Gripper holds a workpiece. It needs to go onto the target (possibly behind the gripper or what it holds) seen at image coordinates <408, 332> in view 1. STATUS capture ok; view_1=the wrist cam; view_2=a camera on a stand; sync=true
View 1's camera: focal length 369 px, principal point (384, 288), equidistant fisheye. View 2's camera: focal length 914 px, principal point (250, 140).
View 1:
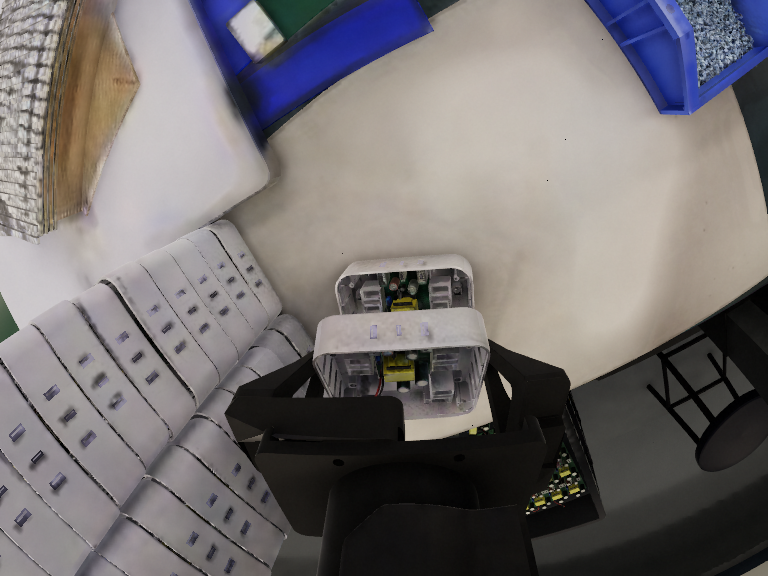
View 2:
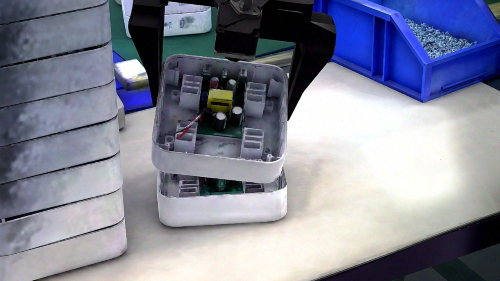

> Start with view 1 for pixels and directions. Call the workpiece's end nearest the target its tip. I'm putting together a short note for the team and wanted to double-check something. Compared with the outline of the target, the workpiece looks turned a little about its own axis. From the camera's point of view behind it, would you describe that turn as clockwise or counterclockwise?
Clockwise
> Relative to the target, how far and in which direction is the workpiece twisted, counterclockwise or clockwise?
It's twisted 5.6° clockwise.
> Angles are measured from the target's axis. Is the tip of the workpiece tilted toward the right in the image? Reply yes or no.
no
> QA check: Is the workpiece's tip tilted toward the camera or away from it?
The tip is tilted 21.1° toward the camera.
